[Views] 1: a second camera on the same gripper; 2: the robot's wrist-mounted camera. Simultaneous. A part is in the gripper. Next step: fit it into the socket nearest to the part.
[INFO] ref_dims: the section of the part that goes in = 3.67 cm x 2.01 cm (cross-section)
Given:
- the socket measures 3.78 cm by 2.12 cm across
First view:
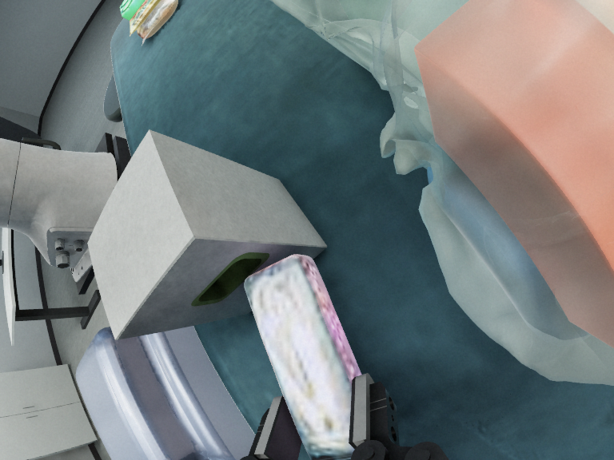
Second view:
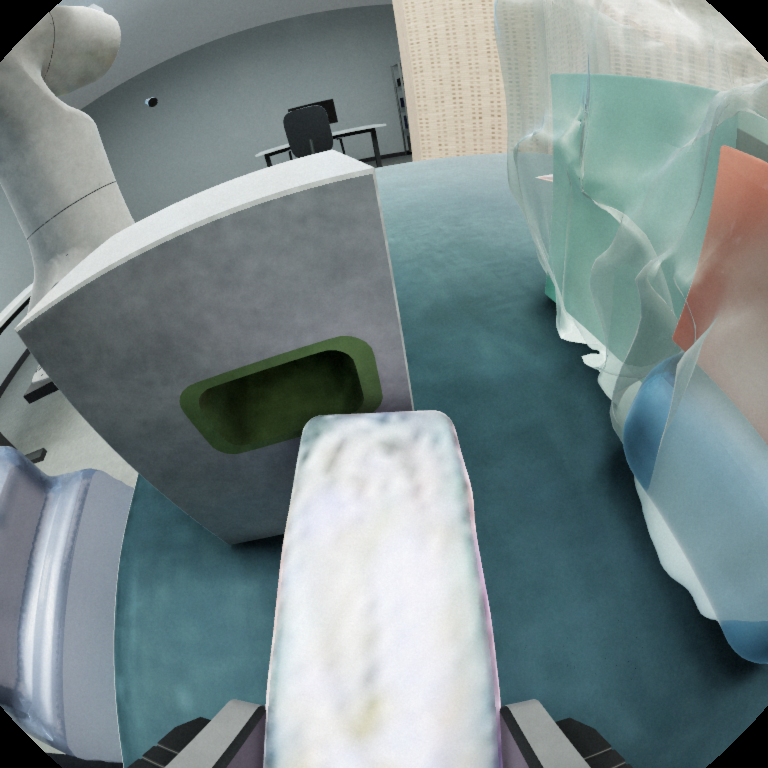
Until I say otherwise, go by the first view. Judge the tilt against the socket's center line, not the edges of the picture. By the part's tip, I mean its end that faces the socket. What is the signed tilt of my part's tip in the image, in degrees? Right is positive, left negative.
11°
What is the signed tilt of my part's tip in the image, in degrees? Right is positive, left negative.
11°
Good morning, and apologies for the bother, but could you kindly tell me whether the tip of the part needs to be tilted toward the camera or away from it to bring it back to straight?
Away
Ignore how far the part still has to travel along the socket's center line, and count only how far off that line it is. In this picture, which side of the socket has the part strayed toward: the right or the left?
It has strayed toward the right.
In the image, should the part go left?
Yes
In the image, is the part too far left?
No
